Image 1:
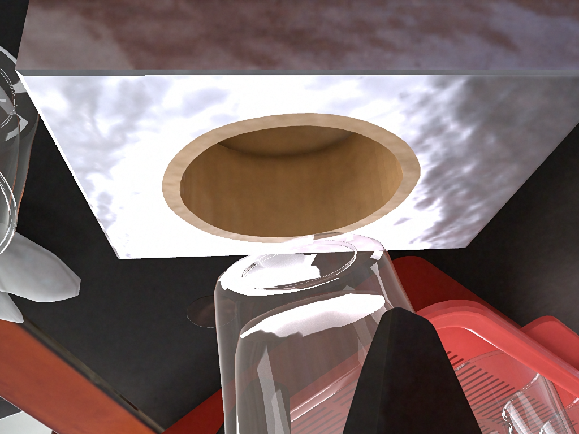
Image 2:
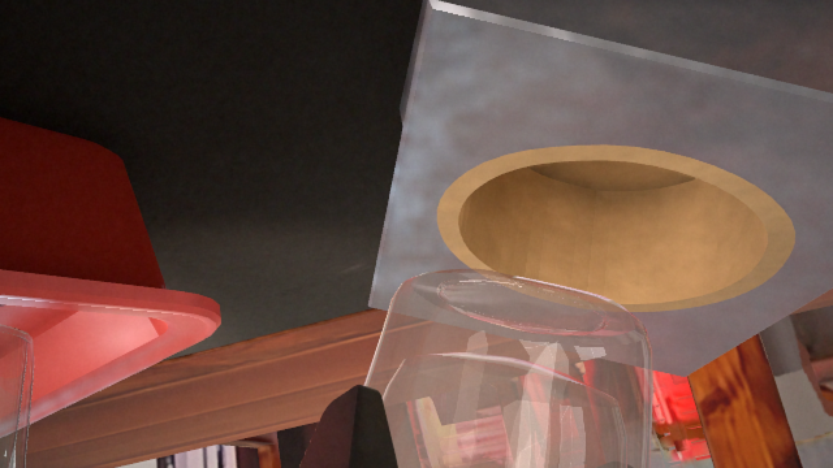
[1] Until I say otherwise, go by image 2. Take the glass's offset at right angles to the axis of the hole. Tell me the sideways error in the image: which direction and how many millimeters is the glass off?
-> Left, 13.4 mm
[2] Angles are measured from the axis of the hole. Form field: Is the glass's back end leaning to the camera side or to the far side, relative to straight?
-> The back end leans 8° to the far side.
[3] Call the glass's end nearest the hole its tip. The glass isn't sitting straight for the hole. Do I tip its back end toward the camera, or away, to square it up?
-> Toward
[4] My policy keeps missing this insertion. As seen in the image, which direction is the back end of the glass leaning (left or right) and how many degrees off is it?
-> Left, 3 degrees
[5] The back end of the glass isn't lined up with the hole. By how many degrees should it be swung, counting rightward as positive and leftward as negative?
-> +3°
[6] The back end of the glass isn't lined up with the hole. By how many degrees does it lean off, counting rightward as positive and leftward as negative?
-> -3°
